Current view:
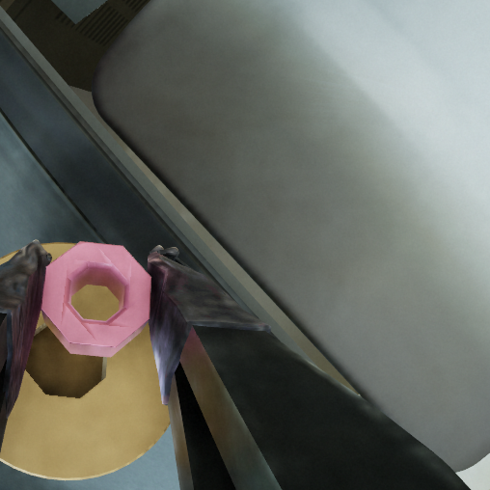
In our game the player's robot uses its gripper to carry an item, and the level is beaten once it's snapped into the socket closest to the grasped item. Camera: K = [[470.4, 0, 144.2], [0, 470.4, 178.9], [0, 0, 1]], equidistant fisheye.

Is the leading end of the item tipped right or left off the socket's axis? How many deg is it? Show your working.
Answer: Leading end at (94, 309)
10 mm back along its center line: (96, 296)
If it were straight, that would be at (101, 296)
The difference has a component of 4.8 px left
At about 5.21 px/mm, that's 4.8 / 5.21 = 0.9 mm
Its tail end leans asin(0.9 / 10) = 5° that way, so its leading end points right
=> right, 5°

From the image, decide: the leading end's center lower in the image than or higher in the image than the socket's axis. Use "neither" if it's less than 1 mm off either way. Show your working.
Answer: Leading end at (94, 309), socket at (66, 356)
Gap along the axis ≈ 24.5 mm
Pushed straight in, it lands at (81, 332)
Its miss has a component of 25.3 px up in the image
Scale that way ≈ 3.77 px/mm
Offset = 25.3 / 3.77 = 6.7 mm
=> higher
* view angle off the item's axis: 14°
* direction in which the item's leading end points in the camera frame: [-0.14, 0.49, 0.86]
